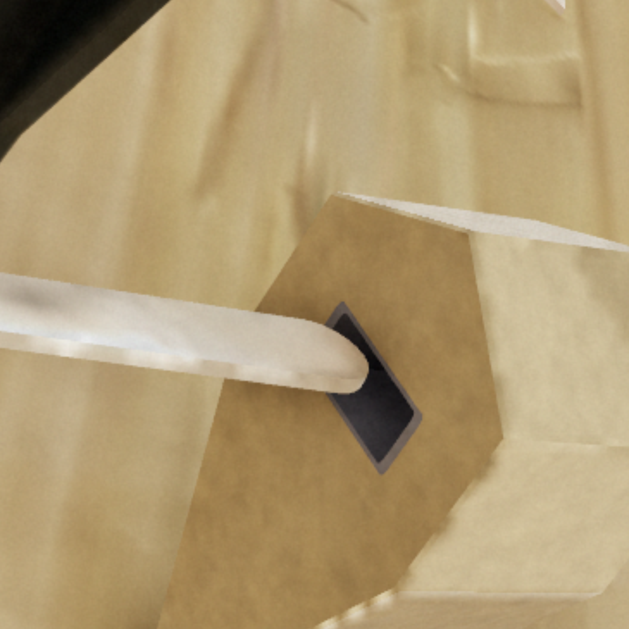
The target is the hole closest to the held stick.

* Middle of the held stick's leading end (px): (359, 361)
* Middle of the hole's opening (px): (361, 387)
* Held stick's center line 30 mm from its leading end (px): (103, 324)
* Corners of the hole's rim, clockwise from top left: (344, 310), (415, 413), (379, 465), (309, 361)
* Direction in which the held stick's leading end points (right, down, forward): [0.77, 0.12, 0.62]
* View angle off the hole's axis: 47.0°
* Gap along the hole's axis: 3.0 mm
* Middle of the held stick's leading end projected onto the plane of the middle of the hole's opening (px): (382, 363)
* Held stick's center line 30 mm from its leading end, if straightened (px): (119, 341)
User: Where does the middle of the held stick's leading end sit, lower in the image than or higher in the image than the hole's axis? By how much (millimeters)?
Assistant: Higher, 2.5 mm
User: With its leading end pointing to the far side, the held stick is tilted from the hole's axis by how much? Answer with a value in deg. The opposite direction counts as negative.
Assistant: -5.4
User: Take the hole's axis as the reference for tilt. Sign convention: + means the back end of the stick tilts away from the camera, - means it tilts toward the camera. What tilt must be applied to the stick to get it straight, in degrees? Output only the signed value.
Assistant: -5.4
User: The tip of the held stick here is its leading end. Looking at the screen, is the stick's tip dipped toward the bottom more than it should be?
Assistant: Yes
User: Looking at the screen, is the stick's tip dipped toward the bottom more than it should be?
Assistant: Yes
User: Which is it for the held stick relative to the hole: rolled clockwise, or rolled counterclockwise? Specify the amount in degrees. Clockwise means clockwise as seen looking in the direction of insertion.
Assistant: Counterclockwise, 5.5°
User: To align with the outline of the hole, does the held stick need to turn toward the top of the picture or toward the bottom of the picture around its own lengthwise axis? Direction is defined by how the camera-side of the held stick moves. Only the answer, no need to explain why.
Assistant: Down
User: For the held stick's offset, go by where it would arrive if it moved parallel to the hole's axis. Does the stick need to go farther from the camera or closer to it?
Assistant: Farther from the camera, by 2.7 mm.
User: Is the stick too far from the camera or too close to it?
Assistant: Too close to the camera, by 2.7 mm.
